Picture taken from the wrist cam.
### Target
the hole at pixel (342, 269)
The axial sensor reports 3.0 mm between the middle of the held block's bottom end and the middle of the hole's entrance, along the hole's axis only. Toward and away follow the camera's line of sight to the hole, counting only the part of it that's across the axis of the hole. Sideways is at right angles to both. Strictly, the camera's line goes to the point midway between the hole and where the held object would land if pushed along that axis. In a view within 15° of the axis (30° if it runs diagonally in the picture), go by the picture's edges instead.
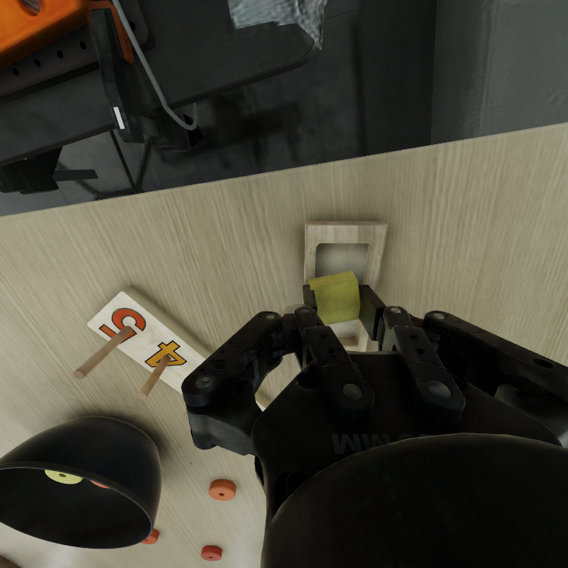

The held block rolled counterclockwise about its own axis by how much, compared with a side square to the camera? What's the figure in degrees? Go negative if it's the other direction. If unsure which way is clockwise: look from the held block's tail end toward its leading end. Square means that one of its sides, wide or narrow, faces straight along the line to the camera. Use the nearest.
-7
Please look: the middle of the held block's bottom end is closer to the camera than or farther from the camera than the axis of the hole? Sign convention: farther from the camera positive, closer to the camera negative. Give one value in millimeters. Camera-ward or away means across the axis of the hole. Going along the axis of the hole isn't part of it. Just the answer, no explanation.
13
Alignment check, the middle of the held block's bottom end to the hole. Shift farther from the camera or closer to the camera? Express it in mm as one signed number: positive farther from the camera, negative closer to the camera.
-13
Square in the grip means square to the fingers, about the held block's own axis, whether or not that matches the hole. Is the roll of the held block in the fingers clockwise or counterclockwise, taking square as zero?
counterclockwise
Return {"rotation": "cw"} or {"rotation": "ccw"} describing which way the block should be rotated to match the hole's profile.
{"rotation": "cw"}
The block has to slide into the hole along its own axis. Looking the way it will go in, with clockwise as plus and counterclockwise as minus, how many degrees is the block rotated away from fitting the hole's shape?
-14°
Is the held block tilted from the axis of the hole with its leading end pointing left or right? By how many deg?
0°
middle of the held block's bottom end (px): [332, 292]
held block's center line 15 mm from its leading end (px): [336, 303]
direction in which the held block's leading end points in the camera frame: [0.03, -0.44, 0.90]
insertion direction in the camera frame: [0.03, -0.44, 0.90]
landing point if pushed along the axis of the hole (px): [332, 290]
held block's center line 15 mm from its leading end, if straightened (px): [336, 303]
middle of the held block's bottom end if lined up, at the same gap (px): [343, 271]
